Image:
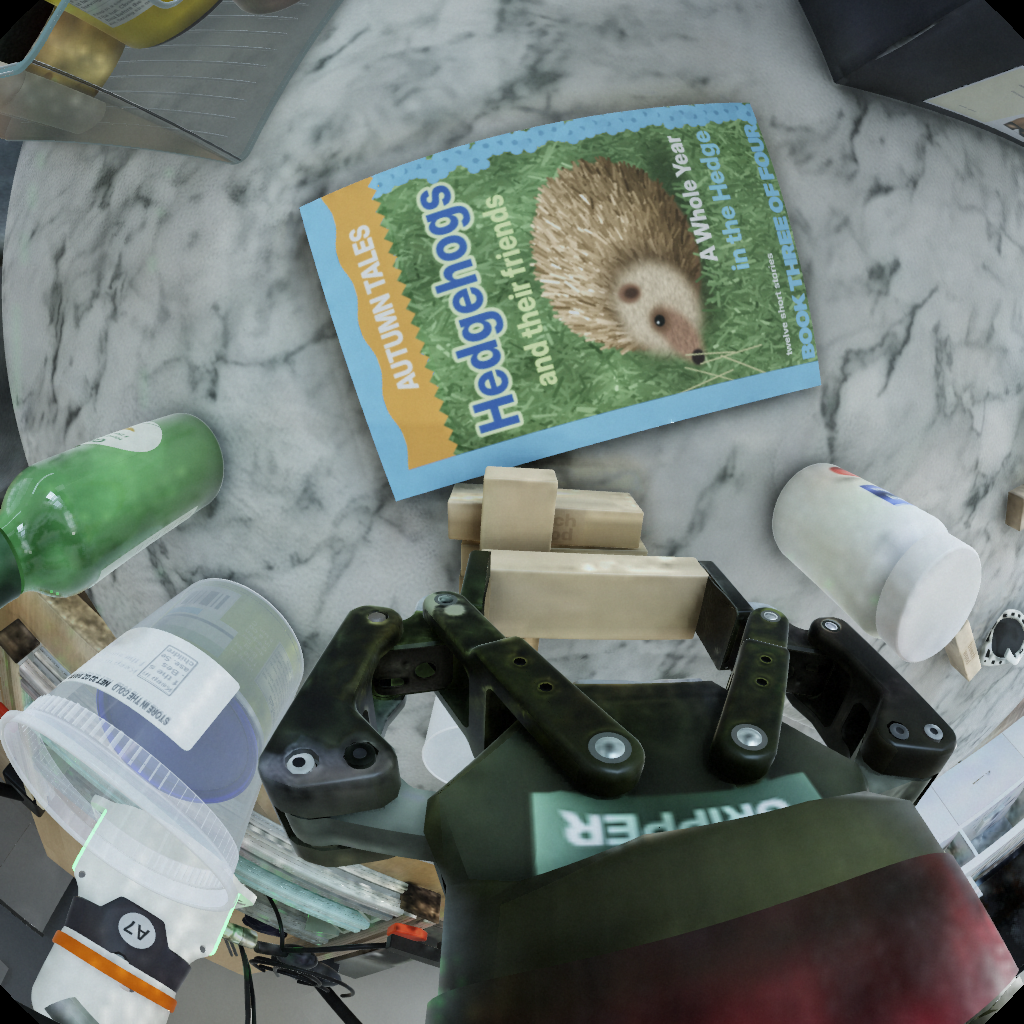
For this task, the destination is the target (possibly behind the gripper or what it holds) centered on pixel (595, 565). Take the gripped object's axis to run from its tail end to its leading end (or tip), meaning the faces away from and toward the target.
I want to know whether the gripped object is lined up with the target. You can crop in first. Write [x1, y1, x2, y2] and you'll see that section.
[450, 410, 810, 770]
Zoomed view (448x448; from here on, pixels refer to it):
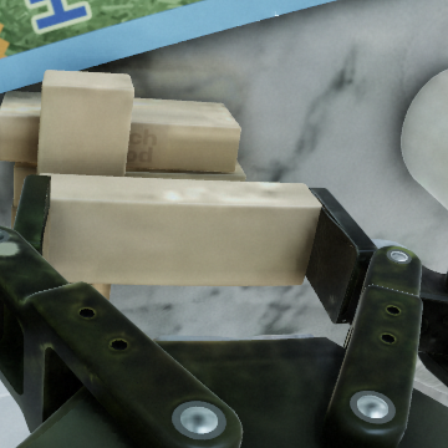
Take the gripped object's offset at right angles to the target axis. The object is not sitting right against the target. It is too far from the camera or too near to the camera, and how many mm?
Too near to the camera, by 6.0 mm.
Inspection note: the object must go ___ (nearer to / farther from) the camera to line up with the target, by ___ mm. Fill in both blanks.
Farther from, 6.0 mm
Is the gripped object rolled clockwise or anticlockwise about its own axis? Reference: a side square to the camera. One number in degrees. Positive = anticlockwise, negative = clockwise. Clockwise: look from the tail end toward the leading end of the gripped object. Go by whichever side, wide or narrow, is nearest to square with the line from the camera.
-21
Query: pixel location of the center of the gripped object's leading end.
[171, 219]
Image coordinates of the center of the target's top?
[181, 194]
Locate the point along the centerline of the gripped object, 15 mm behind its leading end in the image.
[179, 246]
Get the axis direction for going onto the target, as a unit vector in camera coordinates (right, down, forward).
[0.00, -0.35, 0.94]
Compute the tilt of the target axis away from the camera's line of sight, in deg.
28°
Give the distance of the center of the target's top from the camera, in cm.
19.2 cm
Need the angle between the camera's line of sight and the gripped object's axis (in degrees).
29°
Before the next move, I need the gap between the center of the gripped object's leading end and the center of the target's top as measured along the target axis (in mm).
23.3 mm
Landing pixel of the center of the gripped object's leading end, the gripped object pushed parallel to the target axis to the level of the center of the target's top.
[161, 183]
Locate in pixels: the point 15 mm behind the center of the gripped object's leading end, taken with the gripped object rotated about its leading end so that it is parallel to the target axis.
[179, 247]
